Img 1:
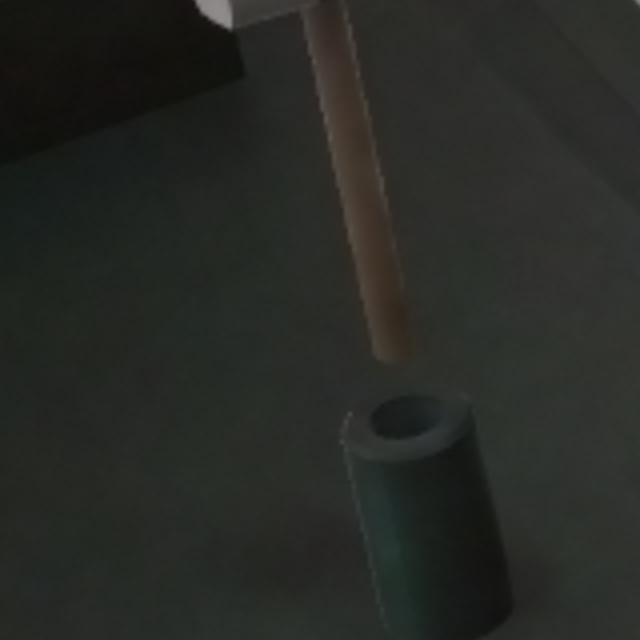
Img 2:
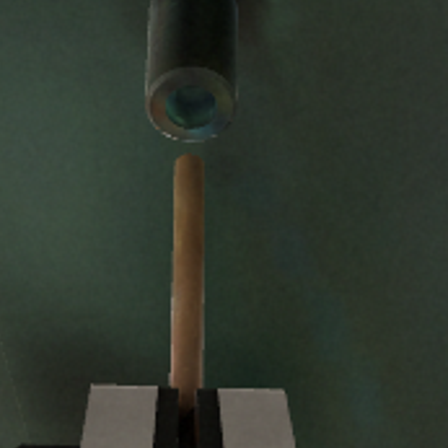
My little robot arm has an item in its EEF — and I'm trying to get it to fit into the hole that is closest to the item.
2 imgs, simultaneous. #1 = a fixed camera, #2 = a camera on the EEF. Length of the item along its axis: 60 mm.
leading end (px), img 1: (396, 353)
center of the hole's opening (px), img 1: (406, 417)
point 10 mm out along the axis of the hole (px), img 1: (375, 276)
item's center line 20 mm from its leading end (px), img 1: (335, 67)
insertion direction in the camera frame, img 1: [0.16, 0.84, 0.52]
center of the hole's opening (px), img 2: (191, 107)
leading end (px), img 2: (189, 163)
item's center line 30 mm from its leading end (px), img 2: (185, 420)
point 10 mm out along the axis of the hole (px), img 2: (189, 182)
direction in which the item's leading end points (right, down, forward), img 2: [0.04, -0.77, 0.64]
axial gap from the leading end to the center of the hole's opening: 6 mm
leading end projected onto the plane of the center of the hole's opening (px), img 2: (190, 122)
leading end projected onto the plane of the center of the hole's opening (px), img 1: (413, 431)
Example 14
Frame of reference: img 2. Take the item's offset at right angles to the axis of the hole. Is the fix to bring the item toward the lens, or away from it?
Toward the lens, 2 mm.
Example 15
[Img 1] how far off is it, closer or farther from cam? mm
closer, 2 mm
